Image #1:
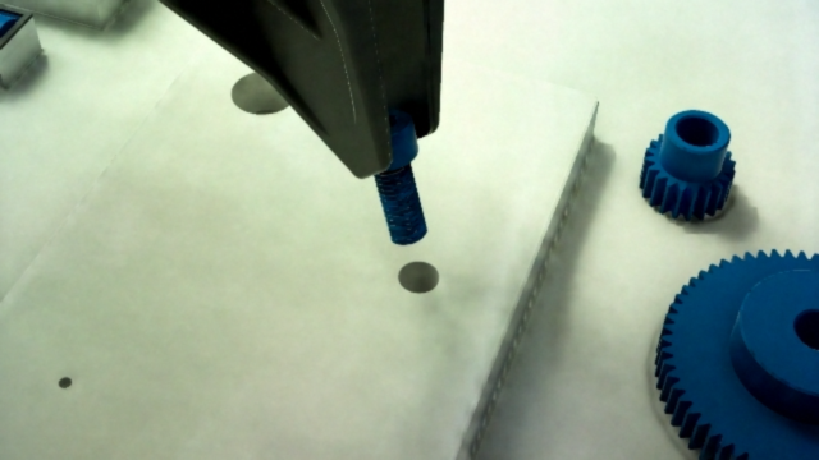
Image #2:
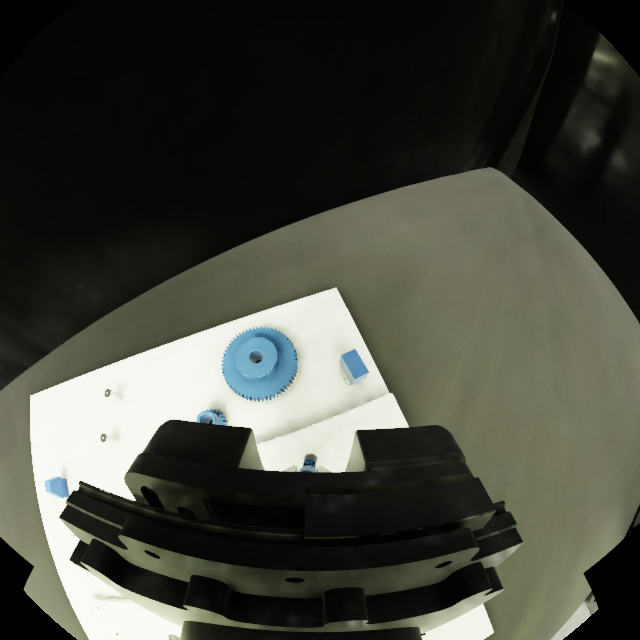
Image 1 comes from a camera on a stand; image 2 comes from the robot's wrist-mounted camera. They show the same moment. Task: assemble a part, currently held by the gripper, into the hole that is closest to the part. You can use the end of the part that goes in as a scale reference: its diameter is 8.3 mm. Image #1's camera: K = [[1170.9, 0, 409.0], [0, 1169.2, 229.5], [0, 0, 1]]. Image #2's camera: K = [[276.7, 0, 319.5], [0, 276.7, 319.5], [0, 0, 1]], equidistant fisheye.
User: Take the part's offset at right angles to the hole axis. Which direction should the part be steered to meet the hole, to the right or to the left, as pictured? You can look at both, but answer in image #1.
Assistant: It should be steered to the right.

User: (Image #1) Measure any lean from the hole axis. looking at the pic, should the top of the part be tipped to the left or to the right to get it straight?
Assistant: right

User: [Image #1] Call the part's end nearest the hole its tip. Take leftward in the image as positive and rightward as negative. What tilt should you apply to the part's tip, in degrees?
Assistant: 13°

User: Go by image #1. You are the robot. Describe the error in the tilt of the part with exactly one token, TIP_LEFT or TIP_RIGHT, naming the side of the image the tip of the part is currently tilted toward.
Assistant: TIP_RIGHT

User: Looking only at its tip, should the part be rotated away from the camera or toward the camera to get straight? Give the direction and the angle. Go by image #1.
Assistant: Away from the camera, 14°

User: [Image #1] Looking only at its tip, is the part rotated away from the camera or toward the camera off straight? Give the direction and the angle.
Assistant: Toward the camera, 14°

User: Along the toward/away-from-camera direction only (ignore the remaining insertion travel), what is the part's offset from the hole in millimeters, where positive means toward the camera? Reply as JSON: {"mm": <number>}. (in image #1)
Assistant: {"mm": -2.7}

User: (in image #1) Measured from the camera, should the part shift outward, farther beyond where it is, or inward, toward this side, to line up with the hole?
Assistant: Inward
